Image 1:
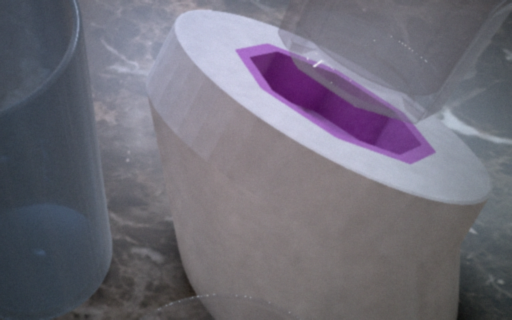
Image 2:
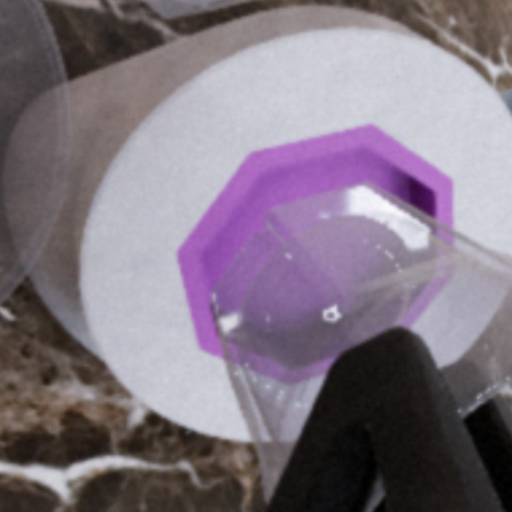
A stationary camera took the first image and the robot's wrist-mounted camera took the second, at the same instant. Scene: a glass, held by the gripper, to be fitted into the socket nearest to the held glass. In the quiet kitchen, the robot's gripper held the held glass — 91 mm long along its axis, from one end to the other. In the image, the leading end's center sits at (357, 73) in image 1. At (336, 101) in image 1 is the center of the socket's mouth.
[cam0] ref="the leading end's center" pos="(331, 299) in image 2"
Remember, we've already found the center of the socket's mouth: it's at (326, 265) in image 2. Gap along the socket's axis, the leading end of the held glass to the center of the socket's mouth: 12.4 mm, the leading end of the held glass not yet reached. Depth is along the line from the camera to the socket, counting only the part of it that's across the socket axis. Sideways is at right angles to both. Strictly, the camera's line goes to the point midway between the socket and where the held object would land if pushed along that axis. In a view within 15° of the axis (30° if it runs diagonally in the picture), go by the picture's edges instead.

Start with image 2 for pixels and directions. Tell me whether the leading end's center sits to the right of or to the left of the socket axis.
Left
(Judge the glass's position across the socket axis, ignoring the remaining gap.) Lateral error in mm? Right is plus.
-4 mm
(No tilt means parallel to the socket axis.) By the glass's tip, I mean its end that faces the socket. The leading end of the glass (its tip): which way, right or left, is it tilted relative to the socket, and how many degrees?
Left, 5°
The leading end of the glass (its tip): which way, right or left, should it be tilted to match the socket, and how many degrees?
Right, 5°
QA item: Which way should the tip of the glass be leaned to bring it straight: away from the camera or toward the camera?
The tip should be leaned 3° toward the camera.
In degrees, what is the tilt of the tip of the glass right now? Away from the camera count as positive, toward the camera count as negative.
+3°
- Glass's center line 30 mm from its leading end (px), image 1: (395, 4)
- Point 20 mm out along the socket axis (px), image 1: (362, 55)
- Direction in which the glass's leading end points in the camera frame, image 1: [-0.43, 0.81, 0.40]
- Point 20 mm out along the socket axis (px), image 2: (354, 306)
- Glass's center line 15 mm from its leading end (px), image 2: (356, 327)
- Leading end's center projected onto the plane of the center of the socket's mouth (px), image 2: (315, 274)
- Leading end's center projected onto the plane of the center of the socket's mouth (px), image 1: (342, 101)
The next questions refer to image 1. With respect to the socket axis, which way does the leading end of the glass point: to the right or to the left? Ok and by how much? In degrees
Right, 1°
